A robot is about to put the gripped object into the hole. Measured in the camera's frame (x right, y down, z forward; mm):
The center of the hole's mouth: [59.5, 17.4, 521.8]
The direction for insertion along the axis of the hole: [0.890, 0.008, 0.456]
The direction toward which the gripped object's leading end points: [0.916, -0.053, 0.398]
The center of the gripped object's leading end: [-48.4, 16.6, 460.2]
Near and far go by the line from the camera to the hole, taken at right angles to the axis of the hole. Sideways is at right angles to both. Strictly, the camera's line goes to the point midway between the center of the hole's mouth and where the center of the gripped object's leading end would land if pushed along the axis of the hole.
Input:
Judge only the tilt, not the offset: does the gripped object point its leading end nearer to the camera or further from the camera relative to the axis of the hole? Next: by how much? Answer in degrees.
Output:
4 degrees nearer

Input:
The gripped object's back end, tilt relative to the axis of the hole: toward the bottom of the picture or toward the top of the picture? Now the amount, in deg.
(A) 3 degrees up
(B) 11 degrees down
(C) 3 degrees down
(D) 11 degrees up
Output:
C

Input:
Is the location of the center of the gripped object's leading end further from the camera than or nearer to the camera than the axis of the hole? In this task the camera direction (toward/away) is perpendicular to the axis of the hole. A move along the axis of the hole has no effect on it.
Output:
nearer
